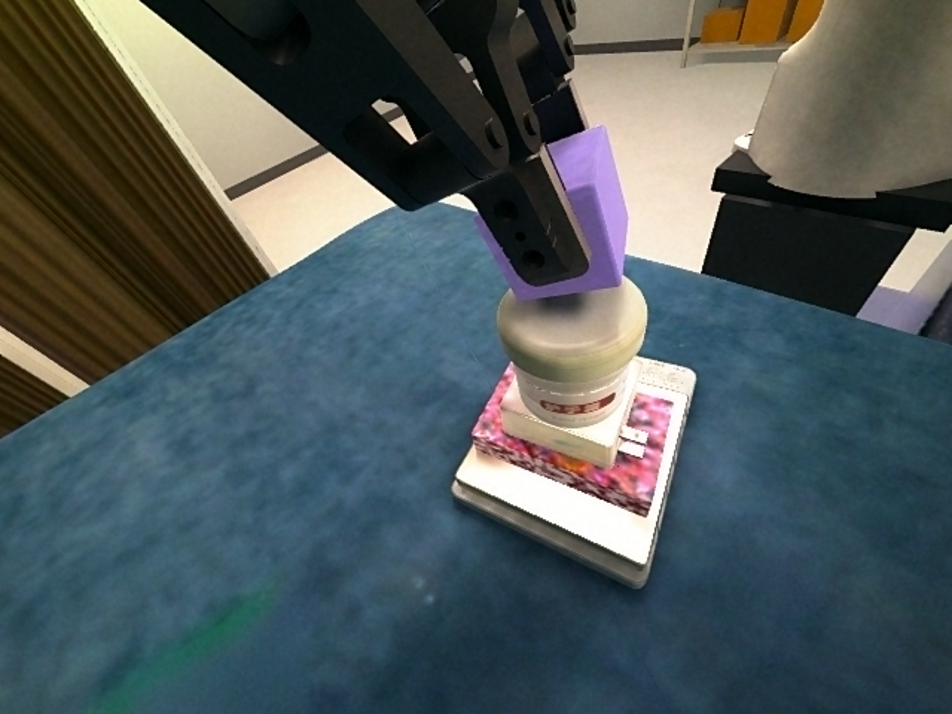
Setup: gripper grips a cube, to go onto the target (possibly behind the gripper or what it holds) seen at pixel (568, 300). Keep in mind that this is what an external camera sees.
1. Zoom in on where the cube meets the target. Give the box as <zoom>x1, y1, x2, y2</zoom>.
<zoom>470, 130, 720, 380</zoom>
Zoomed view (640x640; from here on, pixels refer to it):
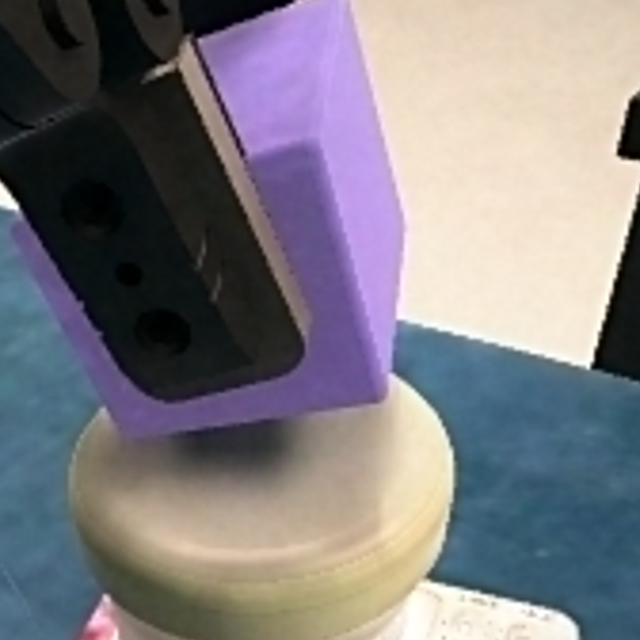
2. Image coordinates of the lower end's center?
(265, 335)
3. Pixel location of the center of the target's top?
(251, 438)
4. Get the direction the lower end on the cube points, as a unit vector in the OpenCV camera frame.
[0.45, 0.63, 0.64]
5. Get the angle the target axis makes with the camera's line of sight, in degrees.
50
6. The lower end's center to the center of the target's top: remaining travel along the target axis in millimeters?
10.5 mm
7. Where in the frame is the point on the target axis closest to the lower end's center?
(250, 378)
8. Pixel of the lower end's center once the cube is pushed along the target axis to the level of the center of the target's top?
(266, 395)
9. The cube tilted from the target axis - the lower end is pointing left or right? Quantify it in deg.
15 deg right
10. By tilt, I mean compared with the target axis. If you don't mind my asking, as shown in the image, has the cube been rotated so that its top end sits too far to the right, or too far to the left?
Its top end sits 15° too far to the left.
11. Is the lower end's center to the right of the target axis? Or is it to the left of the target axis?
Right
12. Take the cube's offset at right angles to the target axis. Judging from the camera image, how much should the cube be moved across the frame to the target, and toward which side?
2.2 mm toward the left
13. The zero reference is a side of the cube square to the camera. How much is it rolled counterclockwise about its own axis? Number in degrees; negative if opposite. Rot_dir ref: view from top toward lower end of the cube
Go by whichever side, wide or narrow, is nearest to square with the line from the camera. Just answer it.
-19
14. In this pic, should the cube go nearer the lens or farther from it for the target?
Nearer
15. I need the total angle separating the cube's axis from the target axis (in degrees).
15
